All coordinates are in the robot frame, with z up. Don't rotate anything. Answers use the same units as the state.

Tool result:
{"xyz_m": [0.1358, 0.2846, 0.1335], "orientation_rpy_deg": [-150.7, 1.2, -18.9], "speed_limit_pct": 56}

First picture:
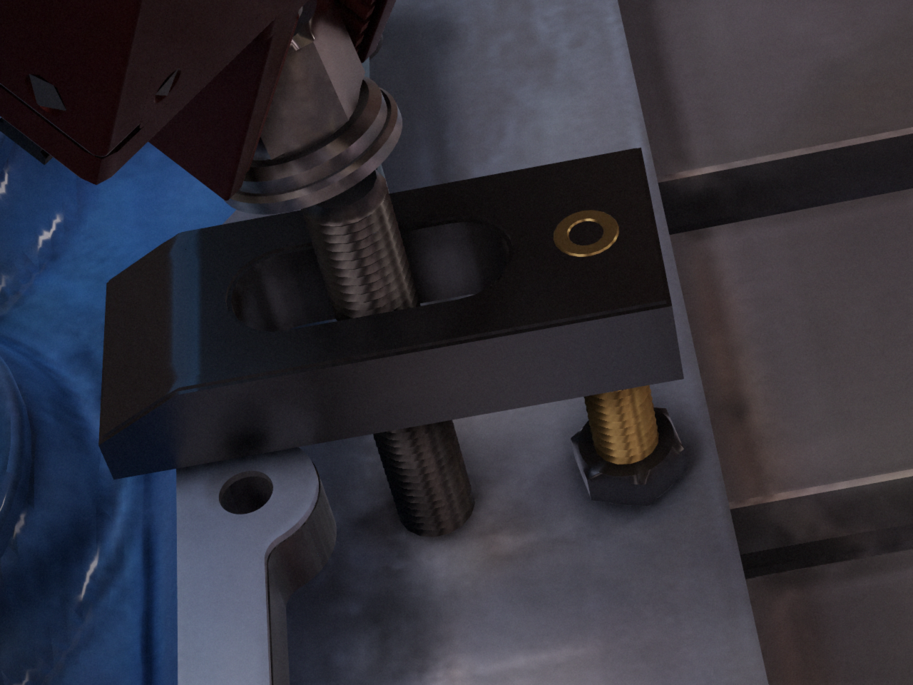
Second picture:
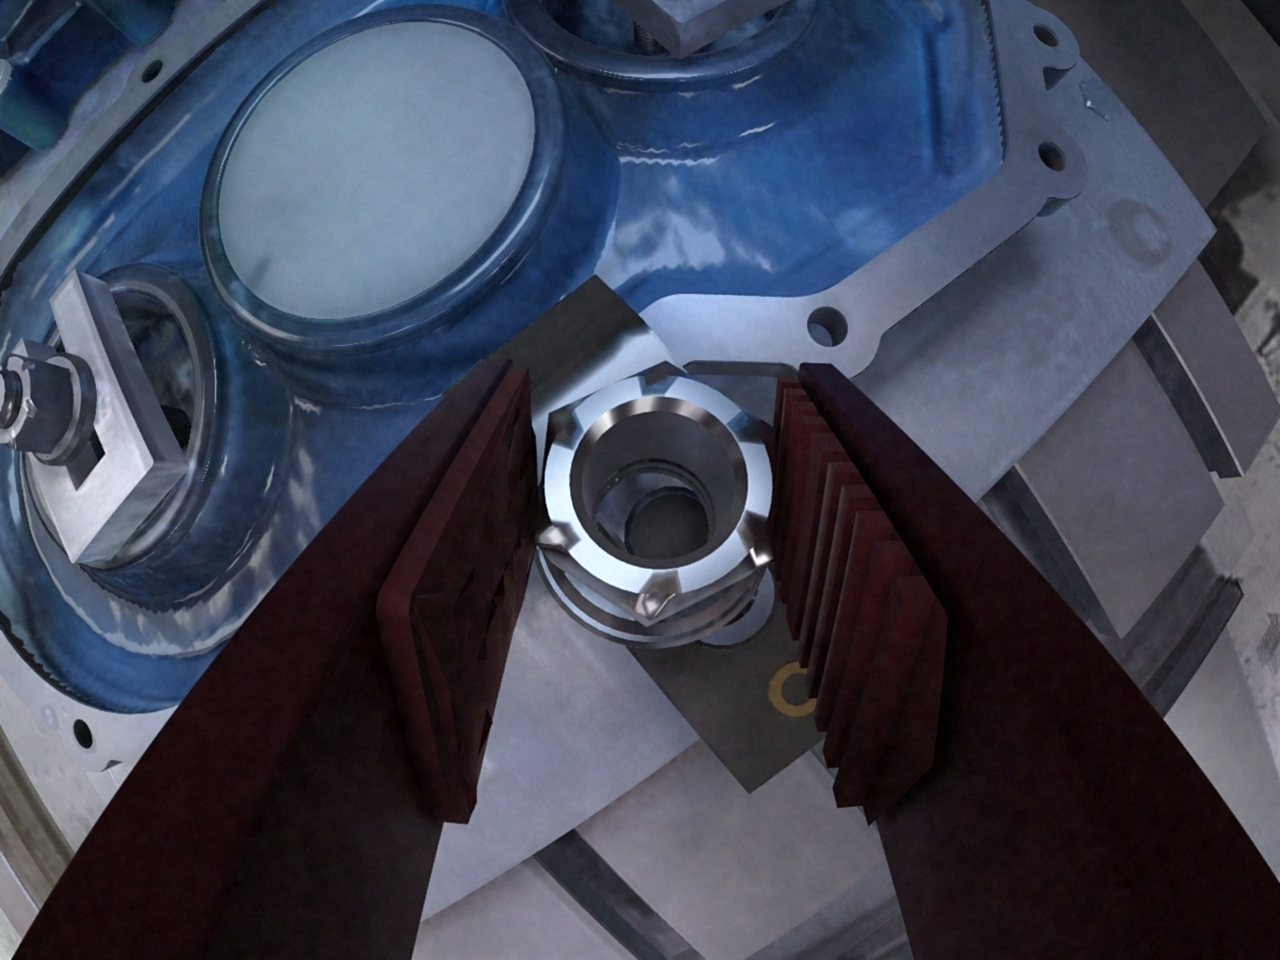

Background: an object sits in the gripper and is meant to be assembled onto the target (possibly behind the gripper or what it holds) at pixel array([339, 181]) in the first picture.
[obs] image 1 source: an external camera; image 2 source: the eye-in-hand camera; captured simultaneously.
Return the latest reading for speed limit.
56%
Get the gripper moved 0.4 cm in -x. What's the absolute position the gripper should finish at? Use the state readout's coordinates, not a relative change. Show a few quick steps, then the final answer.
Now at [0.1358, 0.2846, 0.1335]
Move by [-0.0040, 0.0000, 0.0000]
x: 0.1358 - 0.0040 = 0.1318
y: 0.2846 + 0.0000 = 0.2846
z: 0.1335 + 0.0000 = 0.1335
Answer: [0.1318, 0.2846, 0.1335]
